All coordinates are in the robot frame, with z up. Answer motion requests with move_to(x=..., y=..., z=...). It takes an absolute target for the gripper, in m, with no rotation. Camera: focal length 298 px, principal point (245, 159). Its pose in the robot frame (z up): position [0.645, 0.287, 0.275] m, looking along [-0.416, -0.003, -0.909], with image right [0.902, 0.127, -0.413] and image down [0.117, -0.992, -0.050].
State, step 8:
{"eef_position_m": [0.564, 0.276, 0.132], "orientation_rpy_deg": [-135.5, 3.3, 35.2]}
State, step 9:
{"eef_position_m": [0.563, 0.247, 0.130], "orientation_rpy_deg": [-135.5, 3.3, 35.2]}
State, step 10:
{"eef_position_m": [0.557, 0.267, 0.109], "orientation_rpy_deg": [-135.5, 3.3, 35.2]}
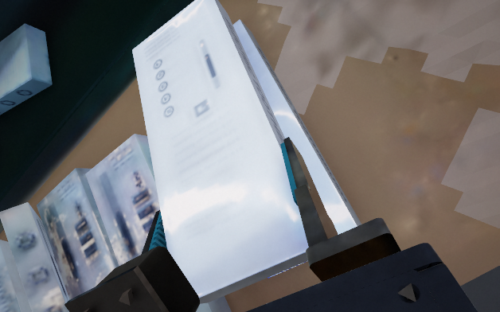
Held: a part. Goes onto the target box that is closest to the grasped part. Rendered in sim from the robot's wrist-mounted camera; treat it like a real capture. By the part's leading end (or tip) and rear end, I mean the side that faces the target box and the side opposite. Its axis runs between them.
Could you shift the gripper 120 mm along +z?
move_to(x=0.557, y=0.267, z=0.229)
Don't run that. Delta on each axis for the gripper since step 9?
[-0.006, 0.020, -0.021]
